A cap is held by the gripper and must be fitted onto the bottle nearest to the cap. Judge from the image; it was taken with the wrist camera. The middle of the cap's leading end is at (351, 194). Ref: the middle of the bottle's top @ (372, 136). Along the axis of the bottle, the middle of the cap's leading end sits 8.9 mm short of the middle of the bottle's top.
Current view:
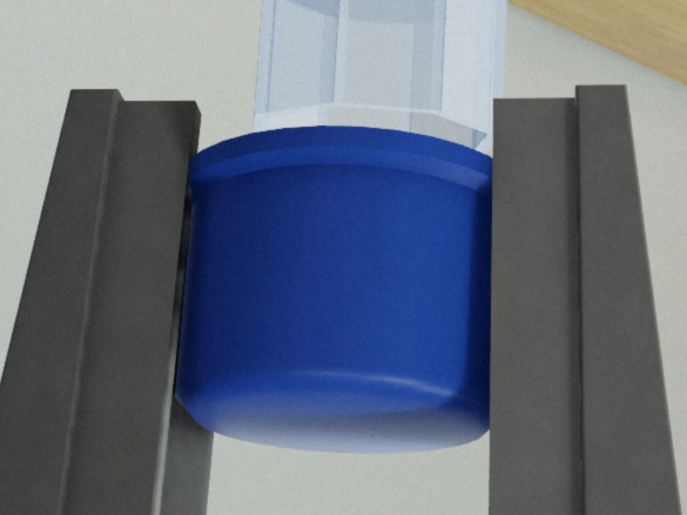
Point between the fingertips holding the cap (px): (354, 157)
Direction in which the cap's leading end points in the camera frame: [0.04, -0.93, 0.36]
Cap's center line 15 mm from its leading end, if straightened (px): (342, 346)
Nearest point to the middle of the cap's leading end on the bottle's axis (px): (368, 217)
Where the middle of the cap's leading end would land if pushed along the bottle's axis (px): (356, 107)

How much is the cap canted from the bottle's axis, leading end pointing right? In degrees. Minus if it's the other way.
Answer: -0.7

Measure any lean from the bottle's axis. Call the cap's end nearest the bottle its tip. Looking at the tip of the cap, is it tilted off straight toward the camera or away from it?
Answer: Away

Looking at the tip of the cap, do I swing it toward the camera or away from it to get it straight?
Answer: Toward

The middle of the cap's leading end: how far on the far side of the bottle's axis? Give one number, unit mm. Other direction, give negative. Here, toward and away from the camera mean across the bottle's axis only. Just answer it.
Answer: -11.9

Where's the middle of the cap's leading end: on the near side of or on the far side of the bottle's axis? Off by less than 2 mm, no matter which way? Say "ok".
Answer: Near side
